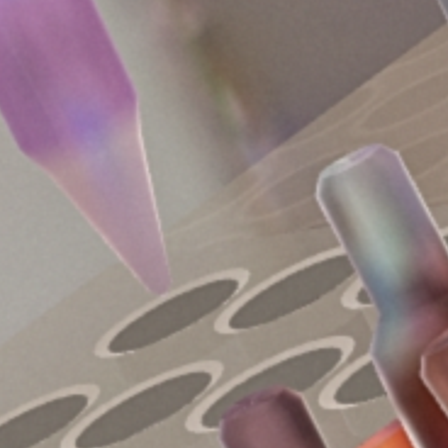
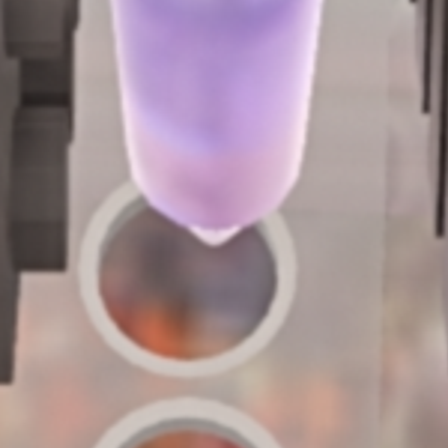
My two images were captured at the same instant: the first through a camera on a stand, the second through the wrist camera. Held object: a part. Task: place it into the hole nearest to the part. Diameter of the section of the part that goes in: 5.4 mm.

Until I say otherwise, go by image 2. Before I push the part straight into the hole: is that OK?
Yes. It's lined up and straight, so slide it straight in.
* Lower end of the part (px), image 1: (165, 297)
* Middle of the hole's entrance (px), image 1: (171, 312)
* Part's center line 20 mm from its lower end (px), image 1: (55, 75)
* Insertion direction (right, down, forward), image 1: [0.47, 0.85, 0.21]
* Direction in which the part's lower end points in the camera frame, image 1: [0.45, 0.86, 0.23]
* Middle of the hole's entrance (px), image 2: (187, 268)
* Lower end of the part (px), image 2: (214, 234)
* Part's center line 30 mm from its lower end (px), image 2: (215, 56)
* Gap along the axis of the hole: 0.7 mm
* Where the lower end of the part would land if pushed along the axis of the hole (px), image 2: (214, 238)
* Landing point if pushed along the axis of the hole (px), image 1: (169, 305)

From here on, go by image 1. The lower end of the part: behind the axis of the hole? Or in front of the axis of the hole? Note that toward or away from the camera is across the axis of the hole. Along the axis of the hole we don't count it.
Behind
